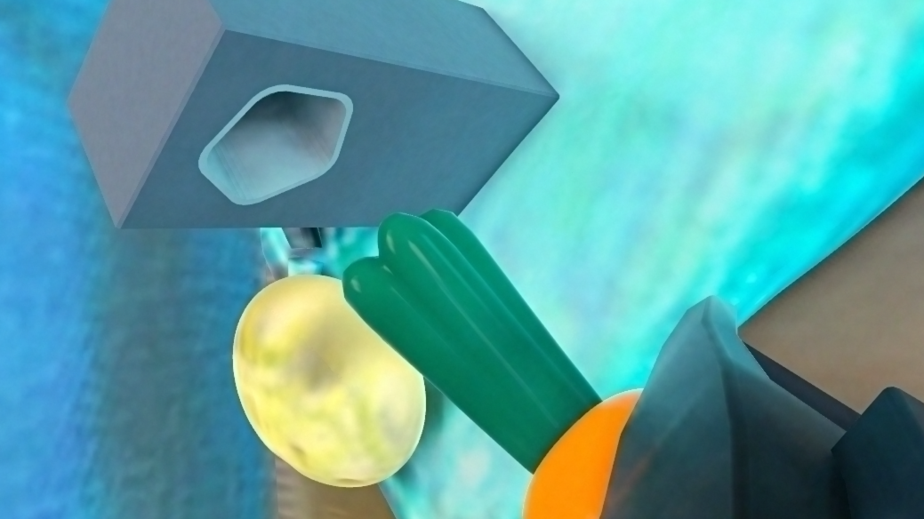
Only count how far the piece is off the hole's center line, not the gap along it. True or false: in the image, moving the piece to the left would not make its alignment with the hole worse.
True
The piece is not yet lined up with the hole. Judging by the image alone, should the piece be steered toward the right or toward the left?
Toward the left
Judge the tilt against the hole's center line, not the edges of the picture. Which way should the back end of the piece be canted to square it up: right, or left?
It should be canted left.
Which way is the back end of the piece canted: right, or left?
It's canted right.
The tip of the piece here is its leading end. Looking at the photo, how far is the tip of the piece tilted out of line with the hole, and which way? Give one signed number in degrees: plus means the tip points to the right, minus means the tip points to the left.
-12°
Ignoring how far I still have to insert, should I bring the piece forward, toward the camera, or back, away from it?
I should bring it back.
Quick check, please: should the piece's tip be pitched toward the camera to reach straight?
Yes
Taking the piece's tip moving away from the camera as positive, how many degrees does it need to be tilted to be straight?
-2°
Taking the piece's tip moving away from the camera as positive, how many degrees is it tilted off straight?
2°
